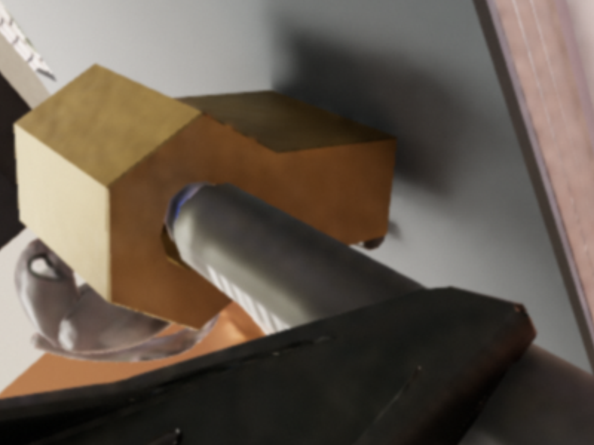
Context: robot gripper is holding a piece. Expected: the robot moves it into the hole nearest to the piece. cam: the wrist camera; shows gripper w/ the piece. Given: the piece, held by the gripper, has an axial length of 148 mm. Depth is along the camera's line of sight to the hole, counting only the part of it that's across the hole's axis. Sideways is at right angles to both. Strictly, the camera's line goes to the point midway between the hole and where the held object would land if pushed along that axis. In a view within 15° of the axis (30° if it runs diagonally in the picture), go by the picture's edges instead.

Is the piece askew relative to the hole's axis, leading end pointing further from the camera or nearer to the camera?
further
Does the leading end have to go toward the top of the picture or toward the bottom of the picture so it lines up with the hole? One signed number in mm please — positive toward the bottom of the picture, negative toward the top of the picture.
+1
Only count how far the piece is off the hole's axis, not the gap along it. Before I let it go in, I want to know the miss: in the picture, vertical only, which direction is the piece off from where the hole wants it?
Up
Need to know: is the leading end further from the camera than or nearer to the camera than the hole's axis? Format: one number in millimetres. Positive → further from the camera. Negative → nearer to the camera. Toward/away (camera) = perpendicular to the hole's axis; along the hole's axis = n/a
-6
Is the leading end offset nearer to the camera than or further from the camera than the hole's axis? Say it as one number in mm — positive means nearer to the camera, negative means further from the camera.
+6
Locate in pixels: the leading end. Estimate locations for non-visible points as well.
[194, 213]
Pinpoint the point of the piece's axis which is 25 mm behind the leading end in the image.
[261, 257]
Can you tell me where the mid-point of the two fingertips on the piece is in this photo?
[453, 345]
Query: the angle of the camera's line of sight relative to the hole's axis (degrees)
38°
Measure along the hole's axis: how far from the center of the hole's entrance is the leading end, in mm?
4 mm
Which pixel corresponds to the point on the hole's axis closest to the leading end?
[211, 234]
